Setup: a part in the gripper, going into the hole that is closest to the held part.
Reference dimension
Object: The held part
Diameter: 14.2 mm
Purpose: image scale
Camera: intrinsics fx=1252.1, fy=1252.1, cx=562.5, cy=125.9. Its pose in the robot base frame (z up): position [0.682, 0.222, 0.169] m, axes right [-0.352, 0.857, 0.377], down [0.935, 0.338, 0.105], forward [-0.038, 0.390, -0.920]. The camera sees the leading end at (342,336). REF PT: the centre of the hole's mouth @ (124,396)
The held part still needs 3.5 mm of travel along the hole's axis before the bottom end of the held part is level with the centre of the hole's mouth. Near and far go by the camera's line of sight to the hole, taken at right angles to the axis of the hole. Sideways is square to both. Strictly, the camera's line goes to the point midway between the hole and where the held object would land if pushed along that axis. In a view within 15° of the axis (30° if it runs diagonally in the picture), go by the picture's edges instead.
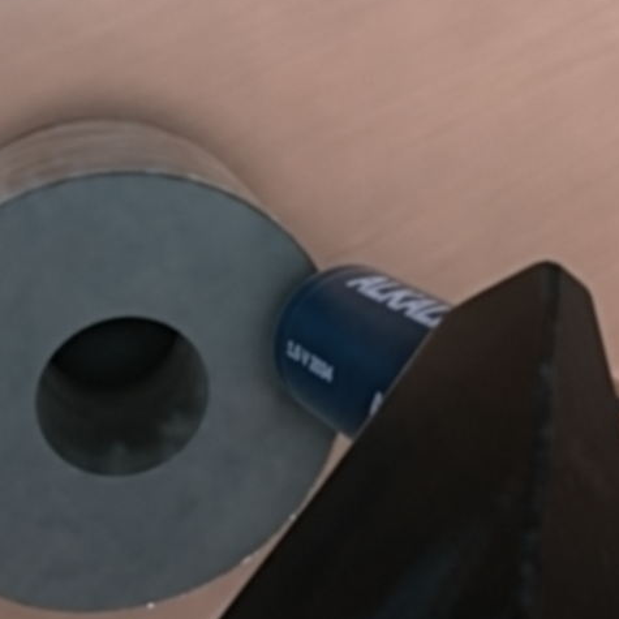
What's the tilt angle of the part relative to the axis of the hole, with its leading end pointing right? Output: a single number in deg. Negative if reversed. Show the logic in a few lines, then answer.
Leading end at (342,336)
10 mm back along its center line: (390,365)
If it were straight, that would be at (367,366)
The difference has a component of 22.4 px right
At about 11.73 px/mm, that's 22.4 / 11.73 = 1.9 mm
Its tail end leans asin(1.9 / 10) = 11° that way, so its leading end points left
Answer: -11

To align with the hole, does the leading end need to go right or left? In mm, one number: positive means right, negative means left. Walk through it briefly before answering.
Leading end at (342,336), hole at (124,396)
Gap along the axis ≈ 3.5 mm
Pushed straight in, it lands at (334,326)
Its miss has a component of 219.2 px right
Scale that way ≈ 11.2 px/mm
Offset = 219.2 / 11.2 = 19.6 mm
Answer: -19.6

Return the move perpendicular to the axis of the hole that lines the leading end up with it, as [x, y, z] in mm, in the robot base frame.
[11.5, -16.2, 0.0]

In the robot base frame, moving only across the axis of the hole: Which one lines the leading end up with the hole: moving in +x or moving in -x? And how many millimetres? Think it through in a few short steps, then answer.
Move right ≈ -19.6 mm, along [-0.70, 0.71, 0.00]
Move away from the camera ≈ -3.2 mm, along [0.71, 0.70, 0.00]
x: -19.6 × -0.7 + -3.2 × 0.71 = 11.4 mm
Answer: 11.4 mm +x

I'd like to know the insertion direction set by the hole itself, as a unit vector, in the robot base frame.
[0.00, 0.00, -1.00]

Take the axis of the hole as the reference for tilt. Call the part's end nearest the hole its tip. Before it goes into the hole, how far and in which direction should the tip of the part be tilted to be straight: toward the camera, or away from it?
6° away from the camera

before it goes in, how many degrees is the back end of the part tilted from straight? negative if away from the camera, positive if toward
-6°

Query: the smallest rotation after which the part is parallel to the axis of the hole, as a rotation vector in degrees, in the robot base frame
[12, 4, 0]
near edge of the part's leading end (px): (314,271)
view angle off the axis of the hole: 18°
